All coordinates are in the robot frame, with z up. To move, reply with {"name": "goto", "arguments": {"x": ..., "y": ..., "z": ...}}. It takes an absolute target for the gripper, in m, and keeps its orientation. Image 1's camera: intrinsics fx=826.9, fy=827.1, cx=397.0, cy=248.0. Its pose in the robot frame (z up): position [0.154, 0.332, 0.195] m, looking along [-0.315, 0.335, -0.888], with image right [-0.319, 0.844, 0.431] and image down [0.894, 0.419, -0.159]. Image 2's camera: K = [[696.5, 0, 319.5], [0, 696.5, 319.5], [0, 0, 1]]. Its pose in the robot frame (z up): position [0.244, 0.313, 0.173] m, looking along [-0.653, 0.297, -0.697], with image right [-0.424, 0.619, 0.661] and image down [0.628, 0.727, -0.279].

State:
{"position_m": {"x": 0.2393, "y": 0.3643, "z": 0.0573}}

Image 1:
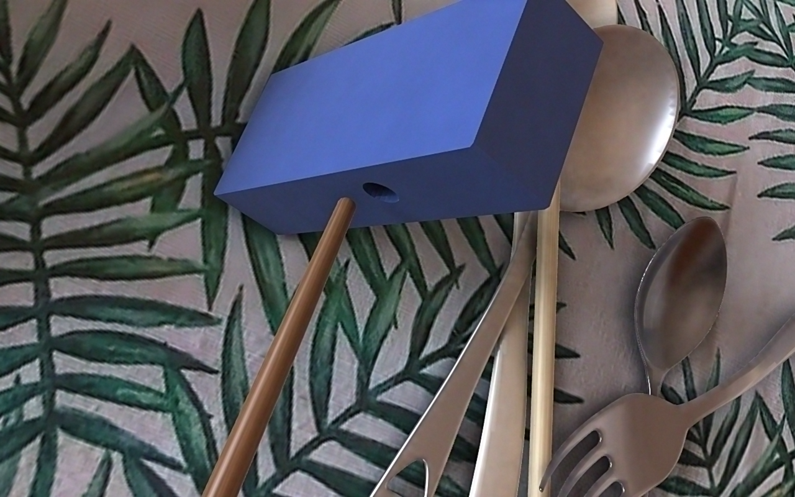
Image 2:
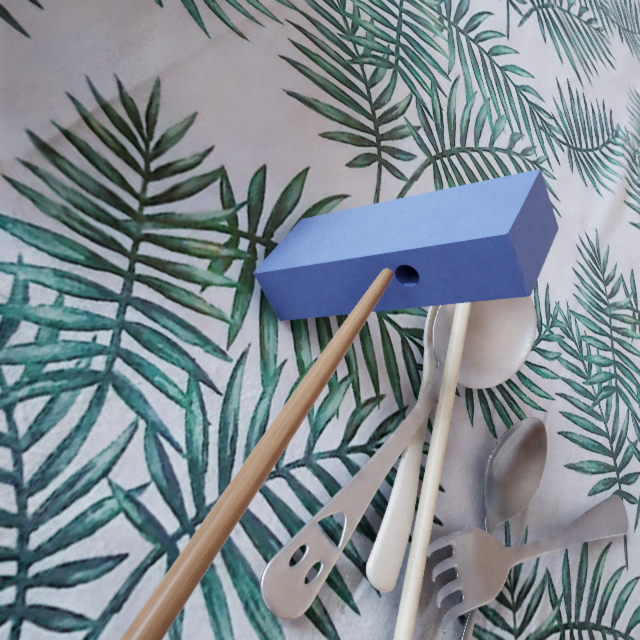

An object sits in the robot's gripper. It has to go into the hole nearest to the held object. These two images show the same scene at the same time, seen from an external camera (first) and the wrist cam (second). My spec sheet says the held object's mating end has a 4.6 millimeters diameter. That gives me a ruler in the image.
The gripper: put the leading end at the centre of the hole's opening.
{"name": "goto", "arguments": {"x": 0.2356, "y": 0.3691, "z": 0.0589}}
